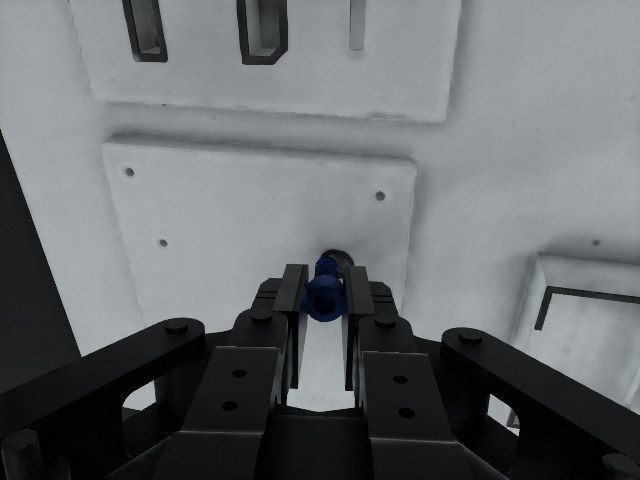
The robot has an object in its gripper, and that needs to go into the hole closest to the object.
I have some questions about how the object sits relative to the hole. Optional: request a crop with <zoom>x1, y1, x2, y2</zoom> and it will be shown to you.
<zoom>280, 230, 400, 350</zoom>
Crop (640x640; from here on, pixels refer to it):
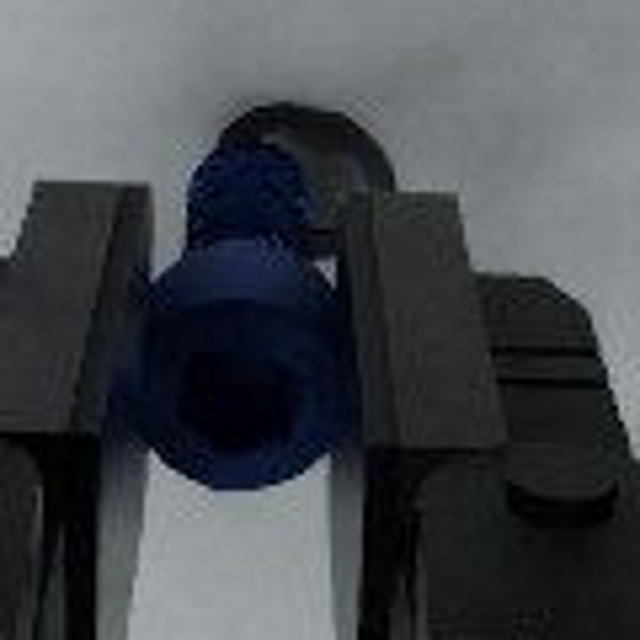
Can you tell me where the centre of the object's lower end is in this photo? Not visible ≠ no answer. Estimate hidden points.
[249, 191]
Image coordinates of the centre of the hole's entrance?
[304, 183]
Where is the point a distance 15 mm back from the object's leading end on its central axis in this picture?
[243, 292]
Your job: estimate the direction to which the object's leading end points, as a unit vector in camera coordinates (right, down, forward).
[0.03, -0.37, 0.93]
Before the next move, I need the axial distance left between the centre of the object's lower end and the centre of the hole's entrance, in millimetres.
1.9 mm
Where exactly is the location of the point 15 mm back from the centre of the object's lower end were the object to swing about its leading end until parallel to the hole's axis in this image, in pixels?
[198, 325]
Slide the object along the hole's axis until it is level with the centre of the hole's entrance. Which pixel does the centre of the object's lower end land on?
[255, 176]
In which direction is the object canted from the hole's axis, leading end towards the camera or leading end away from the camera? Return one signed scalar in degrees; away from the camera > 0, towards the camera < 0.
13
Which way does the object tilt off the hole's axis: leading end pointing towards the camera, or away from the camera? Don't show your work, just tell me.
away
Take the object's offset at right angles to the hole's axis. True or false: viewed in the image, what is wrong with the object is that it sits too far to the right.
False
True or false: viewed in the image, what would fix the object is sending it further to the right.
True
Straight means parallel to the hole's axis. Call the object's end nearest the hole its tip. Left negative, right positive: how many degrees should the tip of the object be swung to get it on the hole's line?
8°
